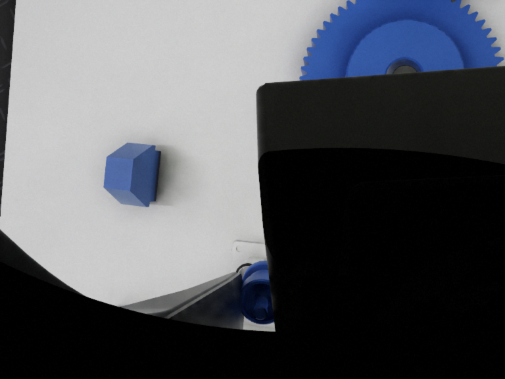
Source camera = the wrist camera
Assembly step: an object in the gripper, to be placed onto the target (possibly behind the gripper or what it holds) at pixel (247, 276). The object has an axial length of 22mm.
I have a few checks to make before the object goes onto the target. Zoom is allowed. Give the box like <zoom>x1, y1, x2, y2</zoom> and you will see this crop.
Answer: <zoom>220, 230, 330, 340</zoom>
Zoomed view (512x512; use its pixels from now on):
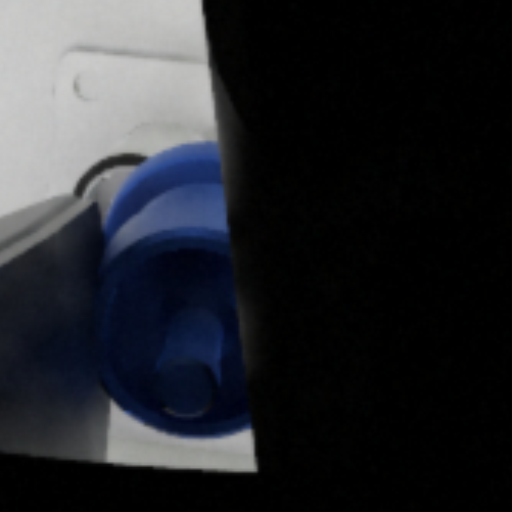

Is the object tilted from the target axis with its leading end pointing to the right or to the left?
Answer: Left

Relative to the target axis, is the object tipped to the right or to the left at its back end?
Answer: Right

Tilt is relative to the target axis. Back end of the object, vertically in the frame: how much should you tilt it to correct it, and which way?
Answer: 9°, up

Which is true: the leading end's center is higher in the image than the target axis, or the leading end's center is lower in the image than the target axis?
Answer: Lower
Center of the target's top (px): (129, 216)
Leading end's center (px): (212, 243)
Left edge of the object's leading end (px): (103, 242)
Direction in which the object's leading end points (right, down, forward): [0.10, -0.17, 0.98]
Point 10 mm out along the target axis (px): (101, 248)
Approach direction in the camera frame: [0.16, -0.01, 0.99]

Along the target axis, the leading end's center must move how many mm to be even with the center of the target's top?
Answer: Hard to tell from nearly end-on: about 0 to 5 mm. A look from the side would help.
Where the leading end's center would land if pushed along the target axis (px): (214, 240)
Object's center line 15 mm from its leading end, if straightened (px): (178, 296)
